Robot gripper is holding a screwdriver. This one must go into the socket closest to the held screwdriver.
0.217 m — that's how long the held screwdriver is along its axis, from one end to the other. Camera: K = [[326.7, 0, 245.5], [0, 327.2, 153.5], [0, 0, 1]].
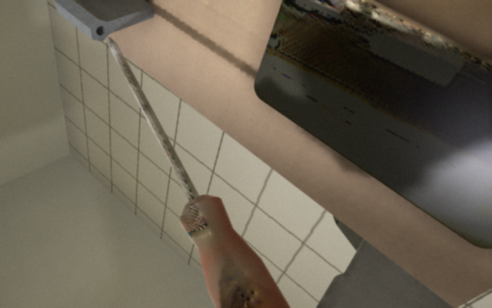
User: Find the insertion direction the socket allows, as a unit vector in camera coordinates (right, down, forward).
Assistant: [-0.75, -0.59, 0.29]
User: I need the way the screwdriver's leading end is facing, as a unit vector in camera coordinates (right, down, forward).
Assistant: [-0.50, -0.76, 0.42]
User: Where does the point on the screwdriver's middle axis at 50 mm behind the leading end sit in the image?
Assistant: (137, 91)
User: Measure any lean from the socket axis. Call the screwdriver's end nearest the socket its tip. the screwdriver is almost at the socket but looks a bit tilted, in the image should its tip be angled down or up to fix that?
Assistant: its tip should be angled down.
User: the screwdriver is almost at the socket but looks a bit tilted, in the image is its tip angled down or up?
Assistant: its tip is angled up.
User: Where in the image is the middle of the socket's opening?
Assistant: (100, 30)
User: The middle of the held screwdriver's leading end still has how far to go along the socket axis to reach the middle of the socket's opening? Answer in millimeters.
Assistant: 3.0 mm
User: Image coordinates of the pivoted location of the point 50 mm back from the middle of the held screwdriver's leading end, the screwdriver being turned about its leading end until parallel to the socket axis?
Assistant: (162, 79)
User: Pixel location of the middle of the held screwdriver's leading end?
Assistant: (109, 38)
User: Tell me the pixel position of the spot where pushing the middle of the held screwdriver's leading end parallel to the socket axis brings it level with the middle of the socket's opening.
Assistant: (106, 36)
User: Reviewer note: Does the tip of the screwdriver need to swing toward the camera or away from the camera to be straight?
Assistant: The tip needs to swing 10° toward the camera.
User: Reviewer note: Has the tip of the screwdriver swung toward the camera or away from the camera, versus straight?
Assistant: The tip has swung 10° away from the camera.
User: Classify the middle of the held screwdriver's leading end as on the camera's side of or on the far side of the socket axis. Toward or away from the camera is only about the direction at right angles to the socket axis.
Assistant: far side
